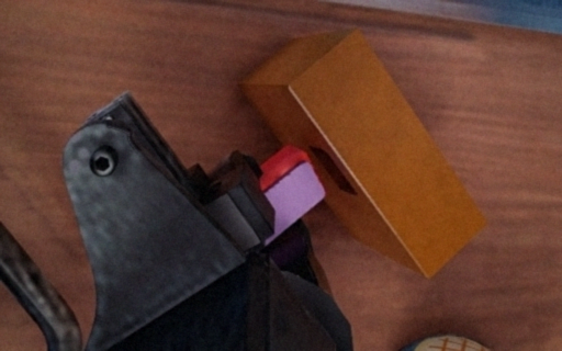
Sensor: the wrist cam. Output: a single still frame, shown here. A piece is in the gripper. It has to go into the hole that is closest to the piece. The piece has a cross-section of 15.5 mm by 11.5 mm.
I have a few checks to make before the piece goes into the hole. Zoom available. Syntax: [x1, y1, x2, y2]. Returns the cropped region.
[230, 60, 390, 220]
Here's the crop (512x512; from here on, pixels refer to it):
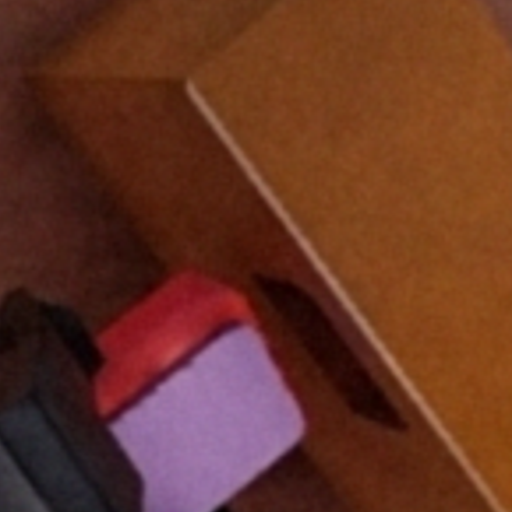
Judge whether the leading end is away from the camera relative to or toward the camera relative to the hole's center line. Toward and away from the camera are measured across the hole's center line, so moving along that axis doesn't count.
away
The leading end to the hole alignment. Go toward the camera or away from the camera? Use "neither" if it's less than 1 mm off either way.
toward
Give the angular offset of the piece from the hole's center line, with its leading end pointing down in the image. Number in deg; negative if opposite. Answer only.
2
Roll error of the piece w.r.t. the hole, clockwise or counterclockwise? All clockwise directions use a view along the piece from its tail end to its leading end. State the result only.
clockwise
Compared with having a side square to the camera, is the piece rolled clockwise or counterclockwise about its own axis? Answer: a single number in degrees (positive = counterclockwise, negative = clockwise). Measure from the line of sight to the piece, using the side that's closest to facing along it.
-33
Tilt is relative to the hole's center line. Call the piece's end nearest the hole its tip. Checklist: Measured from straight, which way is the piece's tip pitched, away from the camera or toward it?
The tip is pitched 5° away from the camera.
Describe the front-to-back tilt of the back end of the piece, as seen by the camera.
Leaning toward the camera
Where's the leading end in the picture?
(256, 349)
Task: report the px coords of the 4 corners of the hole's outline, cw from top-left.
(248, 271), (304, 285), (416, 437), (354, 414)
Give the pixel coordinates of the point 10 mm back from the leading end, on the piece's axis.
(170, 418)
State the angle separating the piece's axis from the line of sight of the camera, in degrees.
74
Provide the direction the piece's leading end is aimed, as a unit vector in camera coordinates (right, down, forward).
[0.76, -0.61, 0.24]
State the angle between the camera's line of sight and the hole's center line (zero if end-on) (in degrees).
77
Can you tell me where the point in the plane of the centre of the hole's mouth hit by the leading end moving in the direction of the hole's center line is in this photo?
(286, 322)
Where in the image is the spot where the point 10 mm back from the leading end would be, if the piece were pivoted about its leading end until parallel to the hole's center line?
(171, 422)
